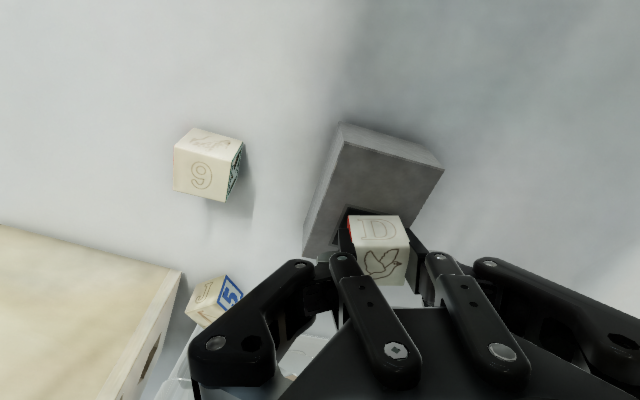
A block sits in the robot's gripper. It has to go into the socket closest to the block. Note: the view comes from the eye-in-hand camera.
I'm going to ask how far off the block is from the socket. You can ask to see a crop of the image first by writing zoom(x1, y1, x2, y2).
zoom(300, 140, 460, 300)
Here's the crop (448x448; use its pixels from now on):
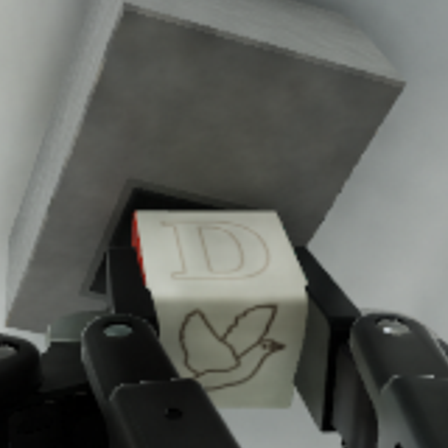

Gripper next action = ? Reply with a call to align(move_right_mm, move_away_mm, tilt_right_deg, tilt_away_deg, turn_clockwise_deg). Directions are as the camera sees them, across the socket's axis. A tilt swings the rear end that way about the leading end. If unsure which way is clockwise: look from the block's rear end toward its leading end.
align(-4.5, -2.0, 0, 4, 17)

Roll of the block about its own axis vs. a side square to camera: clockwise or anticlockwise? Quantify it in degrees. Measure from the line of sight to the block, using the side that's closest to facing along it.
clockwise, 16°

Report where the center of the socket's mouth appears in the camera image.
(176, 256)

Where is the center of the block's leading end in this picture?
(198, 263)

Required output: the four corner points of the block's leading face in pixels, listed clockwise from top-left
(133, 208), (276, 208), (258, 314), (127, 314)

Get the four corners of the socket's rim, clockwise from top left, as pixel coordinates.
(133, 186), (268, 219), (213, 317), (88, 290)

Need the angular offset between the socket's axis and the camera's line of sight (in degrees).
41°

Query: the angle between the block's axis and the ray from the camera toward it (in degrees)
38°

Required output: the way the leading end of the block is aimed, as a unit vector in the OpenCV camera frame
[0.00, -0.50, 0.87]

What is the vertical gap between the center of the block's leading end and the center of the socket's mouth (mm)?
2 mm

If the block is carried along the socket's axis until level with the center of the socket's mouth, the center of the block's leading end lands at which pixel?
(197, 258)
